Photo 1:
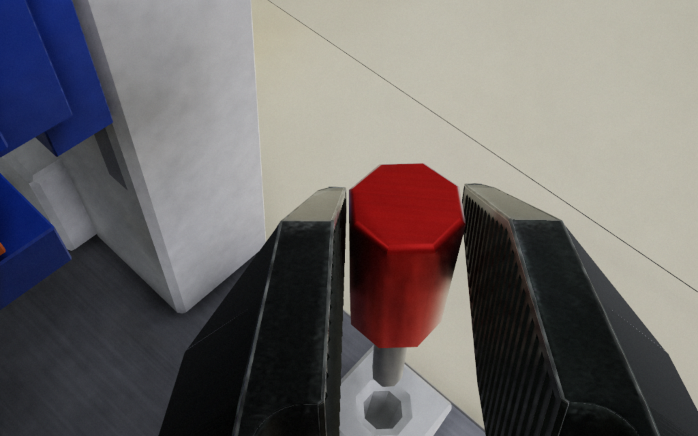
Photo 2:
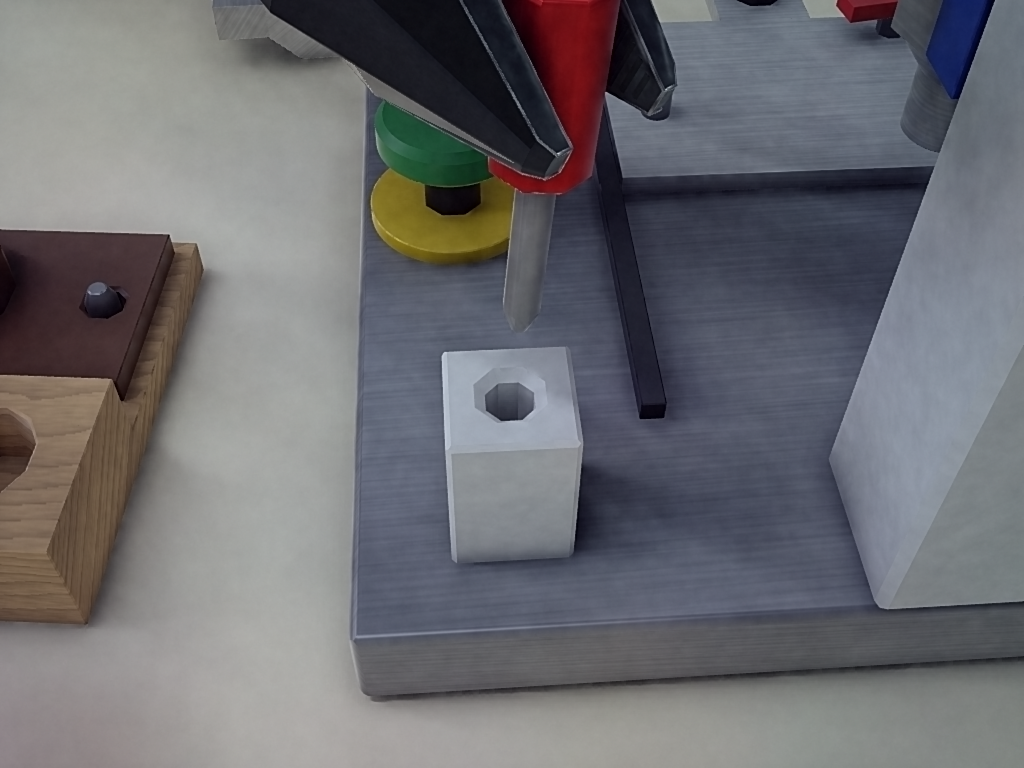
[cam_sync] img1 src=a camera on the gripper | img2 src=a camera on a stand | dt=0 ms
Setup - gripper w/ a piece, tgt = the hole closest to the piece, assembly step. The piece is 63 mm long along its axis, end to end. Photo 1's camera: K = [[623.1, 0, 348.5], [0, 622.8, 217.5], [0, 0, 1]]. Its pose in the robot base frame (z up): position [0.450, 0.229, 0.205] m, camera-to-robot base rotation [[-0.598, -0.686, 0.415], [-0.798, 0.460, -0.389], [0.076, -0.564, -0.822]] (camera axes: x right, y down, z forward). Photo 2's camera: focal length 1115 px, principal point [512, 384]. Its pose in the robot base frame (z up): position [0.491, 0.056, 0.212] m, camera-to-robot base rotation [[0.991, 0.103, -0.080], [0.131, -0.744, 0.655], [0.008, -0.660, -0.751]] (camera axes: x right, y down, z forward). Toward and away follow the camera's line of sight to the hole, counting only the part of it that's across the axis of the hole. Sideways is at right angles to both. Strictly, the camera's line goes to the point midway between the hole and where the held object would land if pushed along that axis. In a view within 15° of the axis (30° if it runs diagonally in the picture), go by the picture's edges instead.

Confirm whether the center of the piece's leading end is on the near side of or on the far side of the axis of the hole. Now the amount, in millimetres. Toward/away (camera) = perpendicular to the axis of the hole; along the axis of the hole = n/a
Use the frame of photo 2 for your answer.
Far side, 0.8 mm
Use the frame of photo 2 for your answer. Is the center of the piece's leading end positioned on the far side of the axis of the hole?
Yes
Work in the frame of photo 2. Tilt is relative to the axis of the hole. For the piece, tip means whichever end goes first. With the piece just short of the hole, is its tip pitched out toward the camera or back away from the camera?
Out toward the camera
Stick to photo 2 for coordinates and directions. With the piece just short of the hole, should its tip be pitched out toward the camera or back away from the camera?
Back away from the camera
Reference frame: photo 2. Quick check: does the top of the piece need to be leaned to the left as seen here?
Yes.
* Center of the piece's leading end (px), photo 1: [386, 381]
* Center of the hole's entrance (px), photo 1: [383, 406]
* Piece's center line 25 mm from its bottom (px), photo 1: [392, 329]
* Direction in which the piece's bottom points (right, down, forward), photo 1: [0.01, 0.59, 0.81]
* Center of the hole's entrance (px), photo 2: [510, 394]
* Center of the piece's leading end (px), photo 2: [518, 328]
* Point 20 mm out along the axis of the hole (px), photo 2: [511, 315]
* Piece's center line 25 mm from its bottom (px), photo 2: [533, 210]
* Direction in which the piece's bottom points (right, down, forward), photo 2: [-0.08, 0.69, 0.72]
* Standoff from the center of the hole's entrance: 16.1 mm
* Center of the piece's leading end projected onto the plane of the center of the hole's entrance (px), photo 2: [517, 391]
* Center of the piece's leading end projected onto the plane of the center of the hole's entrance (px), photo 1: [377, 405]
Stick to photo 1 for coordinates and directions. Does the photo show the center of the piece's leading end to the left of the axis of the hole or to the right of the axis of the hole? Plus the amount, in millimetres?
Left, 1.5 mm
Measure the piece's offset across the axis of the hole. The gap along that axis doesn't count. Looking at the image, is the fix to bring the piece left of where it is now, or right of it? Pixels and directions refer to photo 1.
The fix is to bring it right.
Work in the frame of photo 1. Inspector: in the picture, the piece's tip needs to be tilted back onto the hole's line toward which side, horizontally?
Left
